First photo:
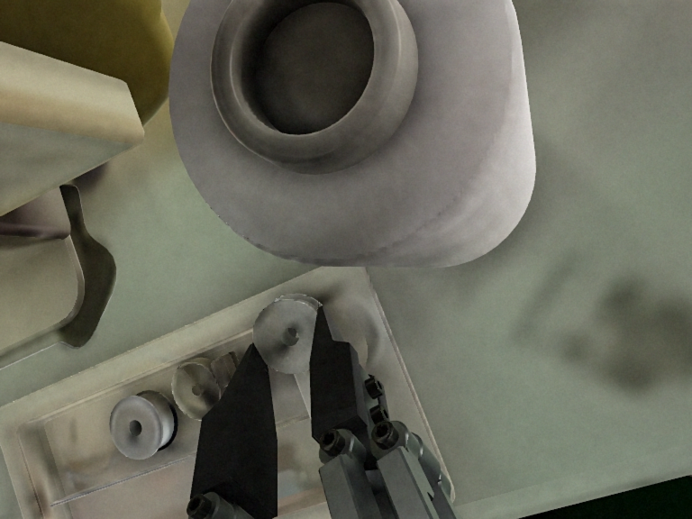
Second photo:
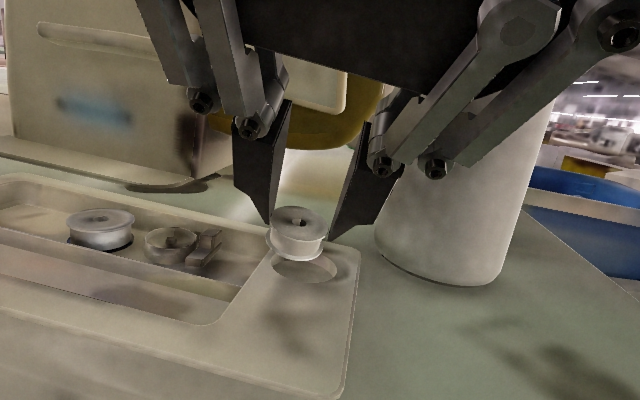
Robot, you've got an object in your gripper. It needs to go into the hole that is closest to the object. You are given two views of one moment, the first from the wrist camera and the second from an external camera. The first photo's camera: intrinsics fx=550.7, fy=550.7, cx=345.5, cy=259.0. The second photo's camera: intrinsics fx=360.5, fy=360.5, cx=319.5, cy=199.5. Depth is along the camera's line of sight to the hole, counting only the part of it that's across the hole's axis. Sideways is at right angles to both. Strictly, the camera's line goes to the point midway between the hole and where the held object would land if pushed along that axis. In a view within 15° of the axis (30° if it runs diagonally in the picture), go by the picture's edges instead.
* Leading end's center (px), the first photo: (296, 328)
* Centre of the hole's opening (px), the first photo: (330, 349)
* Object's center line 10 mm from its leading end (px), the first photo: (290, 336)
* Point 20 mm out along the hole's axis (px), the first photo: (308, 360)
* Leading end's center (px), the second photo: (294, 241)
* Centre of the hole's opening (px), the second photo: (303, 264)
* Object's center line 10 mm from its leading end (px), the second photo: (299, 223)
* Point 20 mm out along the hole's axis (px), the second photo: (311, 219)
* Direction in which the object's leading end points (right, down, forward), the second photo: [-0.24, 0.84, 0.48]
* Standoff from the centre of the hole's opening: 3.8 mm
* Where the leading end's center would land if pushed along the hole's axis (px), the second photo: (293, 249)
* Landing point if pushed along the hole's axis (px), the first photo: (301, 327)
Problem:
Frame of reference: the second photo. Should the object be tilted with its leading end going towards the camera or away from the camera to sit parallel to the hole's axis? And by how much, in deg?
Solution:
12 degrees towards
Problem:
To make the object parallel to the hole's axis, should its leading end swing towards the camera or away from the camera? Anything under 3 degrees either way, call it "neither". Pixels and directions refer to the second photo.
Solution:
Towards
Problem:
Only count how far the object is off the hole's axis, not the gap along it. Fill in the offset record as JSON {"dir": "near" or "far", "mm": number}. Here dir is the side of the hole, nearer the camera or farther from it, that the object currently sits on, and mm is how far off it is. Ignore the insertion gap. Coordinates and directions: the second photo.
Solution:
{"dir": "far", "mm": 12.1}
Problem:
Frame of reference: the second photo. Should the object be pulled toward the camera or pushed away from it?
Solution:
pulled
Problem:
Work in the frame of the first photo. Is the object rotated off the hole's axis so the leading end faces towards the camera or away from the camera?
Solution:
Away
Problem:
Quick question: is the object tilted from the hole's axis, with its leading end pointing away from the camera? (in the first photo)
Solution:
Yes
